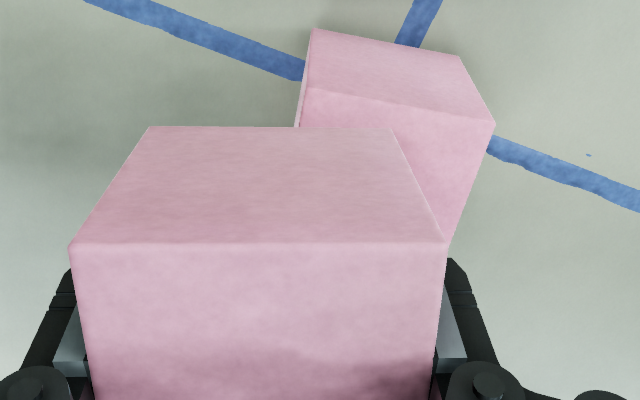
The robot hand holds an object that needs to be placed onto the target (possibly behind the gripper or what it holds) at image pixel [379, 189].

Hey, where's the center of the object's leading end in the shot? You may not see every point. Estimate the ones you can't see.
[272, 230]

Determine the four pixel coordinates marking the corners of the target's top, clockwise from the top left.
[305, 86], [498, 122], [439, 274], [274, 247]

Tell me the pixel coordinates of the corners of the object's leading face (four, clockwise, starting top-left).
[147, 124], [391, 126], [376, 318], [168, 320]

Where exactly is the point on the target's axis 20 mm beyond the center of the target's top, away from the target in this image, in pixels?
[383, 225]

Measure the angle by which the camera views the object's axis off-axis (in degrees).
28

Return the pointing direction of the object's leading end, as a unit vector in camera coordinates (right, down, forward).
[-0.05, -0.43, 0.90]

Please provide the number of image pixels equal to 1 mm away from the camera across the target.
2.7

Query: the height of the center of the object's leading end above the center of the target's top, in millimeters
35.1

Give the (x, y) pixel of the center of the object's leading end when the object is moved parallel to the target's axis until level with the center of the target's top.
[282, 165]

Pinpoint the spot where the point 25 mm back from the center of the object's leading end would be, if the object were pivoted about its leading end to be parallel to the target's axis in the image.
[263, 293]

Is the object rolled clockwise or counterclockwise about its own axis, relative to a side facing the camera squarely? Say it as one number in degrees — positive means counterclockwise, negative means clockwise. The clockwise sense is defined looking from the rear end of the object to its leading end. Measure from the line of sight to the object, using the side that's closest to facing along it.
3

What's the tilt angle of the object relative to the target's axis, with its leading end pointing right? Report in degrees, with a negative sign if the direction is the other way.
-4

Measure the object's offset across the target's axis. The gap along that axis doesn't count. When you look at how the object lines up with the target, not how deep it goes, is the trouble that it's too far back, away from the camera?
No

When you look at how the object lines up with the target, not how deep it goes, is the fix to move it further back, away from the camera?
Yes

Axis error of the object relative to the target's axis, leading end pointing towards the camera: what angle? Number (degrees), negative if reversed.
-7

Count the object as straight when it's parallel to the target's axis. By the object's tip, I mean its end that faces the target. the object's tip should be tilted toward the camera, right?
yes

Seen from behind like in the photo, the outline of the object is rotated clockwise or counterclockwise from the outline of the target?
counterclockwise
